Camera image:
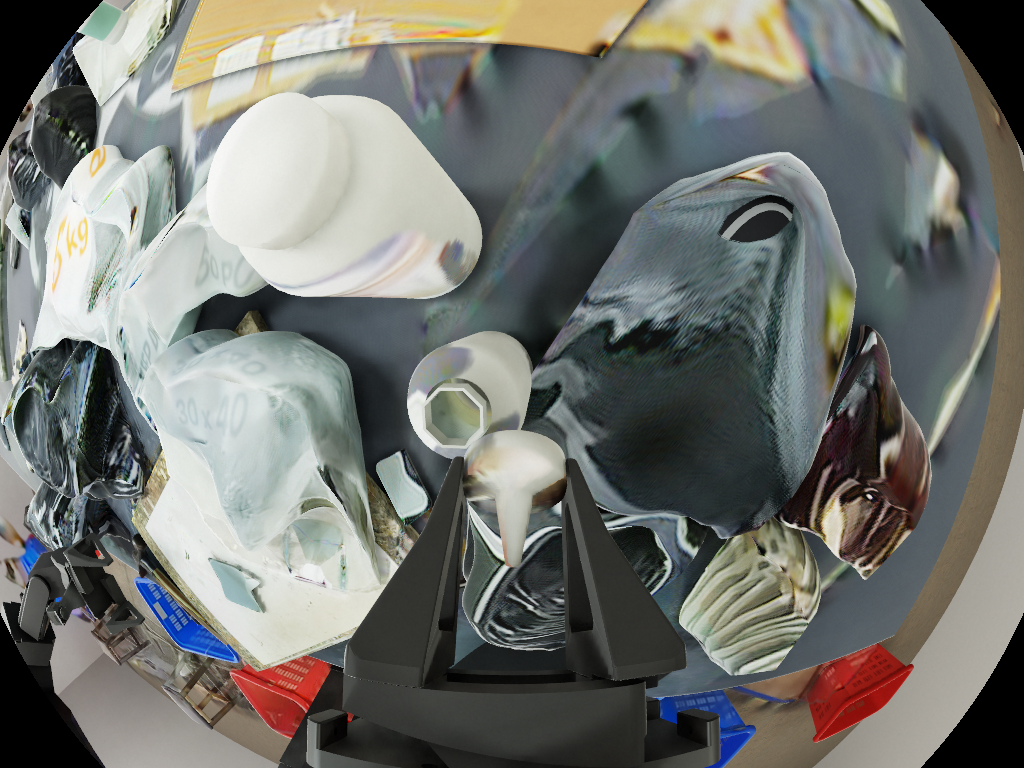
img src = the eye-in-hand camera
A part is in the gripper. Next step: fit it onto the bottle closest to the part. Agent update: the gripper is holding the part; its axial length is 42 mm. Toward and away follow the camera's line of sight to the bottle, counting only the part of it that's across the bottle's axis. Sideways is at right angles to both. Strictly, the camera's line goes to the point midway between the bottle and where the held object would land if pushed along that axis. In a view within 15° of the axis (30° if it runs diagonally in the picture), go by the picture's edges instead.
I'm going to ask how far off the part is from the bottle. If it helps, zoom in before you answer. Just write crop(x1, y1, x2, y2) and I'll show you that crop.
crop(350, 290, 670, 610)
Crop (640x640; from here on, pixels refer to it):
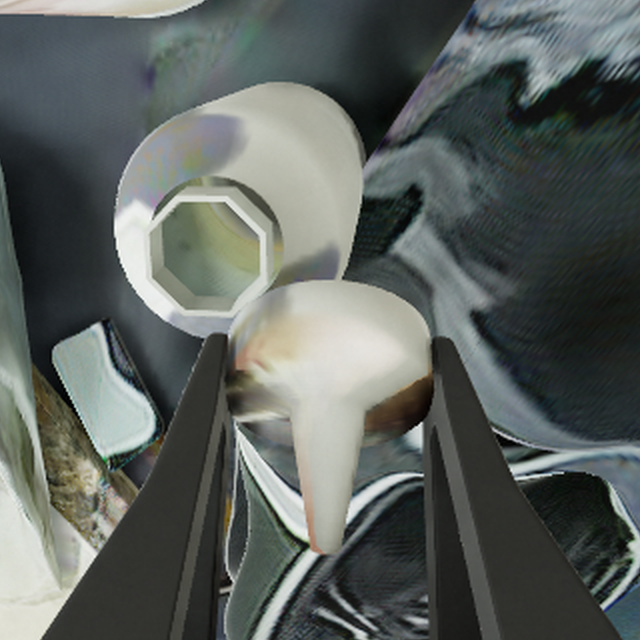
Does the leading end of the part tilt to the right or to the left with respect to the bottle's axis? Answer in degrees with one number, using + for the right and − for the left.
-16
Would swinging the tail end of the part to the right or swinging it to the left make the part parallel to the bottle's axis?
left
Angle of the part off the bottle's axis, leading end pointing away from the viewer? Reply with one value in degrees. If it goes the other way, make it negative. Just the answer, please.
-27
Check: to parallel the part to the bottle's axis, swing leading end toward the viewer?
no
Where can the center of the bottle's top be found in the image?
(204, 257)
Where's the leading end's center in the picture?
(329, 342)
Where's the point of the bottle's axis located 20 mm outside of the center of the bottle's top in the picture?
(182, 284)
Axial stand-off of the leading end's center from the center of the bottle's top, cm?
3.6 cm
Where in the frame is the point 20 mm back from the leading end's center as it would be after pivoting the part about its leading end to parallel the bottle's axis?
(319, 390)
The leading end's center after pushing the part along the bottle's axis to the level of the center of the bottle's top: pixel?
(342, 280)
